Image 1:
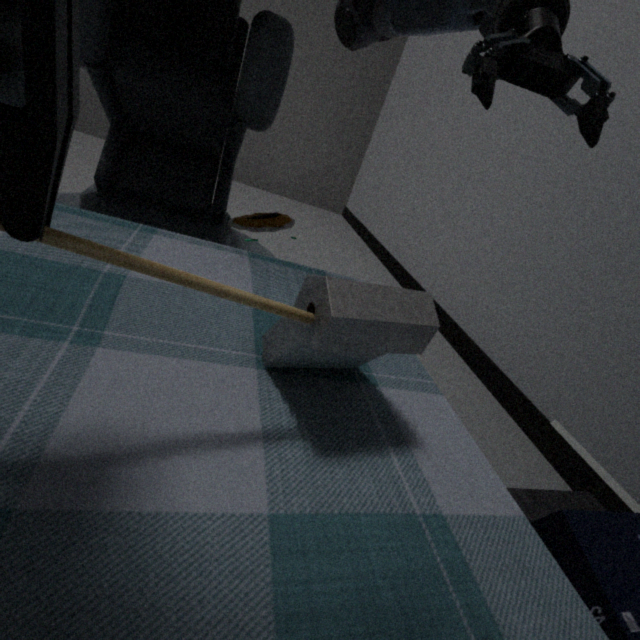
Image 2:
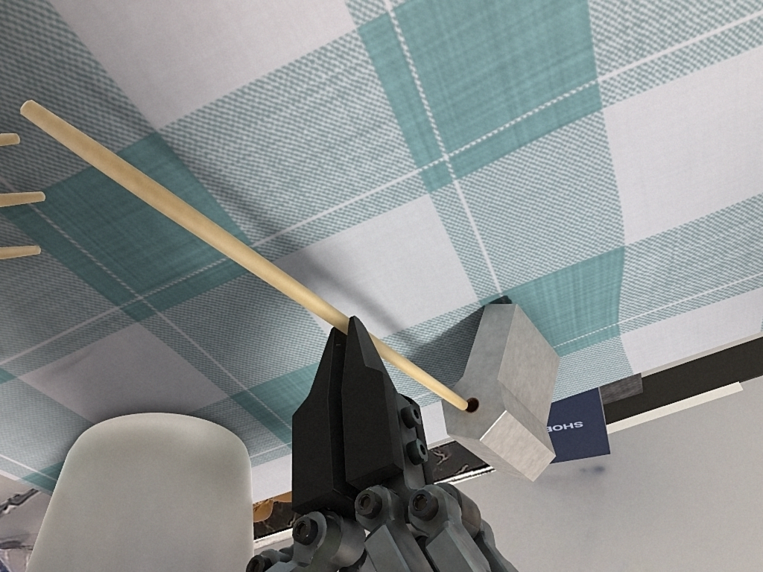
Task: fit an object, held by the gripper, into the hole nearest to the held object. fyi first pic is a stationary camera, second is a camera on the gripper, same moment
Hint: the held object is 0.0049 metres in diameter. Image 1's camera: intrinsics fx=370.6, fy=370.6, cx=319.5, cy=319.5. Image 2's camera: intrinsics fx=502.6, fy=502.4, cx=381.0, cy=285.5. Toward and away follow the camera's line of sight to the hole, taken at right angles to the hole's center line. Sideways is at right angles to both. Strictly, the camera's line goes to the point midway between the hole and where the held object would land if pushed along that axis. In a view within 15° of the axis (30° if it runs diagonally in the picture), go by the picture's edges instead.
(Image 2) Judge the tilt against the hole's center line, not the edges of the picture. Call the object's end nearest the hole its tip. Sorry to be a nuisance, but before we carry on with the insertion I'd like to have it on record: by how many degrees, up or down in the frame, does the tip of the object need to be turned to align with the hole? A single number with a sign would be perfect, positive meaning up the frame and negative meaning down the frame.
-2.3°
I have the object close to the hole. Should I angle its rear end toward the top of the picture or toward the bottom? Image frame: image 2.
Top
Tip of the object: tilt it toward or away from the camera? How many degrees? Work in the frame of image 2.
Toward, 10.8°
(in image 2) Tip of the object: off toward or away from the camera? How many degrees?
Away, 10.8°
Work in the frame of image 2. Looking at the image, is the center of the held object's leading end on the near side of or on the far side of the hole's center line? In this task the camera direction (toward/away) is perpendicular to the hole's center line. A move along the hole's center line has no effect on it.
far side
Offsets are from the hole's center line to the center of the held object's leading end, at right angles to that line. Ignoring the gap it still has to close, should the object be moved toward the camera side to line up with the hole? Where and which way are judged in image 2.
Yes
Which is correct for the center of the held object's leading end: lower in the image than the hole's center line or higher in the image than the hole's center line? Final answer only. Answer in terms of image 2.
lower
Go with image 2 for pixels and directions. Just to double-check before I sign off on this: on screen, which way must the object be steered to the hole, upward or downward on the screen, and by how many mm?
Upward, 3 mm
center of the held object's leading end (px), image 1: (311, 319)
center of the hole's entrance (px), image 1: (310, 311)
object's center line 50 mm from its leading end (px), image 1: (195, 282)
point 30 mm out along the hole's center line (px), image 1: (243, 304)
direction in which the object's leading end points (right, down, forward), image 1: [0.81, 0.26, 0.53]
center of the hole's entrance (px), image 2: (471, 405)
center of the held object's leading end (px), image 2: (463, 405)
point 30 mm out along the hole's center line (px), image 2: (438, 377)
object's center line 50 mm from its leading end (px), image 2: (415, 372)
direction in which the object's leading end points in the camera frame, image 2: [0.50, 0.44, 0.75]
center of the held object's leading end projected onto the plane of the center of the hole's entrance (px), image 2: (463, 405)
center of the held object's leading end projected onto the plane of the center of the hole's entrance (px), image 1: (312, 319)
